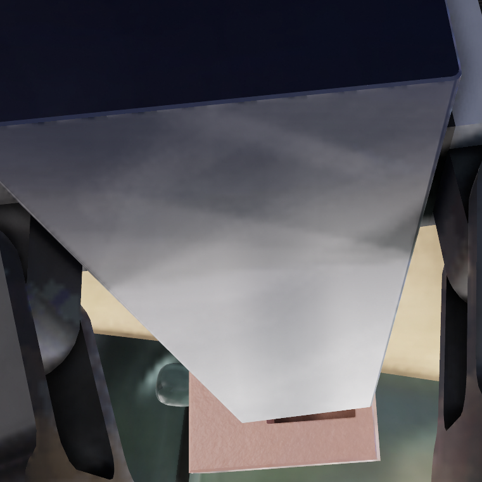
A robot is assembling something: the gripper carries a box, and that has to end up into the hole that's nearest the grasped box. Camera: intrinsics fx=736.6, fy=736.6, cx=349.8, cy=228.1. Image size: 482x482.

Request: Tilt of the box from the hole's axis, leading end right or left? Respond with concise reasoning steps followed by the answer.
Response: Leading end at [292, 276]
50 mm back along its center line: [278, 204]
If it were straight, that would be at [256, 217]
The difference has a component of 21.4 px right
At about 4.59 px/mm, that's 21.4 / 4.59 = 4.7 mm
Its back end leans asin(4.7 / 50) = 5° that way, so its leading end points left
Answer: left
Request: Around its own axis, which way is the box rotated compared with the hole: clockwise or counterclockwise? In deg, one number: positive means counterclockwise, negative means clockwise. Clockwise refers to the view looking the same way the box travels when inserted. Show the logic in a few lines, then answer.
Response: Across its leading end, its midline runs from [231, 283] to [353, 269]
Matched to the hole, that would run from [230, 279] to [354, 272]
So it's rolled about 3° counterclockwise
Answer: 3
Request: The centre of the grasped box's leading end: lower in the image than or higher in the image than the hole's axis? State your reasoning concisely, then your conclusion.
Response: Leading end at [292, 276], hole at [306, 329]
Gap along the axis ≈ 135.2 mm
Pushed straight in, it lands at [338, 352]
Its miss has a component of 23.6 px down in the image
Scale that way ≈ 2.19 px/mm
Offset = 23.6 / 2.19 = 10.8 mm
Answer: lower
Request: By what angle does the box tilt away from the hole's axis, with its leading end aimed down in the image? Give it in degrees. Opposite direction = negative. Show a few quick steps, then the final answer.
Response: Leading end at [292, 276]
50 mm back along its center line: [278, 204]
If it were straight, that would be at [256, 217]
The difference has a component of 11.9 px up in the image
At about 4.37 px/mm, that's 11.9 / 4.37 = 2.7 mm
Its back end leans asin(2.7 / 50) = 3° that way, so its leading end points down in the image
Answer: 3
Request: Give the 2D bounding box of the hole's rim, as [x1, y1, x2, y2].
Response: [261, 240, 355, 424]
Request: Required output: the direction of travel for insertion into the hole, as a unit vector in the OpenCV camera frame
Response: [0.08, 0.32, 0.95]
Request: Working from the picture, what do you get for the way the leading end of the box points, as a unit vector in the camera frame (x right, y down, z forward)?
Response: [-0.01, 0.37, 0.93]
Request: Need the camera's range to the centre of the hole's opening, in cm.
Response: 34.2 cm
